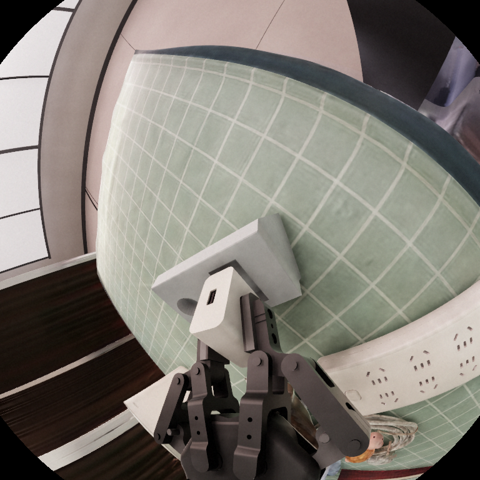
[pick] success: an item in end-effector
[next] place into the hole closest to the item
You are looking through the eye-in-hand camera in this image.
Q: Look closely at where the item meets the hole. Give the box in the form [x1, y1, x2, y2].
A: [130, 190, 300, 360]
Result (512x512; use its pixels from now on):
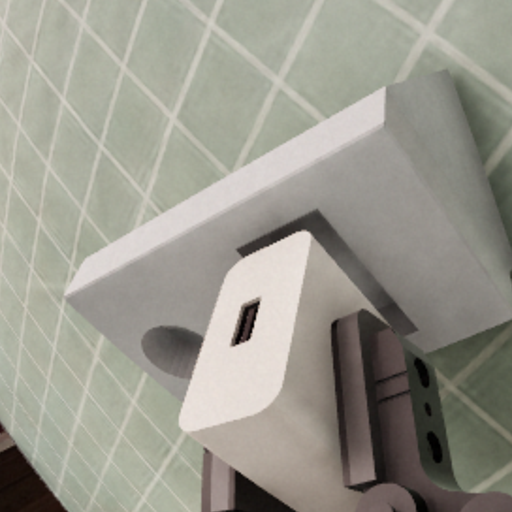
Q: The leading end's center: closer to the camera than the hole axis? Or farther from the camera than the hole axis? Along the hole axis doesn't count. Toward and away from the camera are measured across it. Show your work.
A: Leading end at (329, 310), hole at (330, 292)
Gap along the axis ≈ 9.6 mm
Pushed straight in, it lands at (332, 284)
Its miss has a component of 8.7 px closer to the camera
Scale that way ≈ 2.69 px/mm
Offset = 8.7 / 2.69 = 3.2 mm
So: closer
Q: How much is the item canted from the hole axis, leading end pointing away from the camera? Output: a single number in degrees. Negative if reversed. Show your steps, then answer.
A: Leading end at (329, 310)
50 mm back along its center line: (303, 485)
If it were straight, that would be at (305, 484)
The difference has a component of 0.4 px farther from the camera
At about 2.25 px/mm, that's 0.4 / 2.25 = 0.2 mm
Its tail end leans asin(0.2 / 50) = 0° that way
So: 0
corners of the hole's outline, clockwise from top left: (235, 249), (317, 208), (419, 330), (342, 359)
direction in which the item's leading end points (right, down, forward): [0.10, -0.51, 0.85]
